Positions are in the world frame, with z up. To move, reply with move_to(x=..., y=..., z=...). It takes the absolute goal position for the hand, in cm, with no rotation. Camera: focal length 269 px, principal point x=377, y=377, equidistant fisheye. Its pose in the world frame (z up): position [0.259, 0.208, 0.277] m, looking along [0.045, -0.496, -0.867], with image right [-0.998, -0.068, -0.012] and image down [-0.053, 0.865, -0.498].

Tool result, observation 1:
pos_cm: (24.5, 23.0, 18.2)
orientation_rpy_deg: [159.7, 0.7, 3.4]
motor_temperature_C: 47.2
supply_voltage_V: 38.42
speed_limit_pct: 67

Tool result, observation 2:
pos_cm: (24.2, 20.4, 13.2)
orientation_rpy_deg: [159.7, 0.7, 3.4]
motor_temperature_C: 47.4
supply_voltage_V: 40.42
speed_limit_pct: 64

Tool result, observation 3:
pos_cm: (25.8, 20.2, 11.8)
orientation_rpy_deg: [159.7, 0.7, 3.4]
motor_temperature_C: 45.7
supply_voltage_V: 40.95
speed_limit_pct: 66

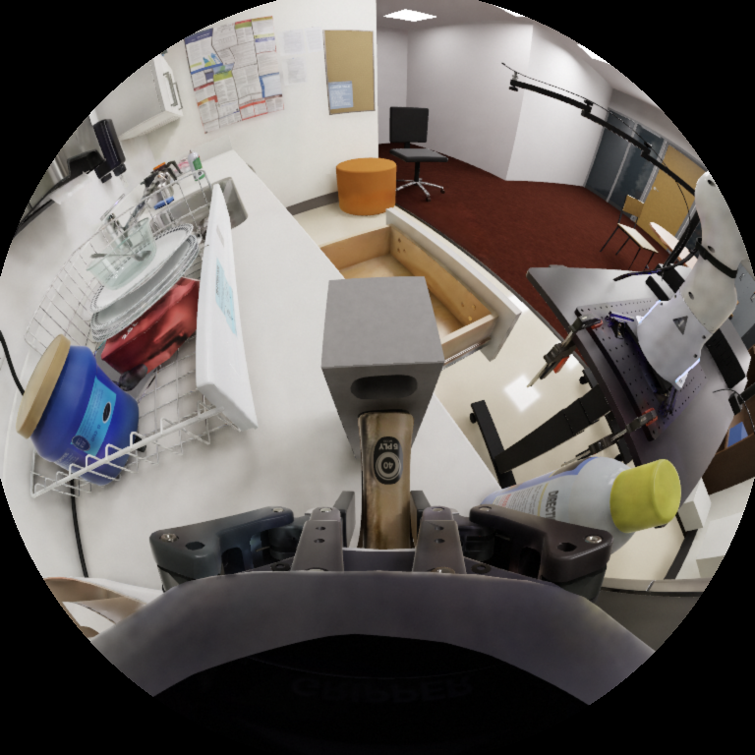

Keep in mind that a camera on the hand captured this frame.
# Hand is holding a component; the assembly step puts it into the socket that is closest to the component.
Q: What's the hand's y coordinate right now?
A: 20.2 cm
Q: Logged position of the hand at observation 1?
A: (24.5, 23.0, 18.2)
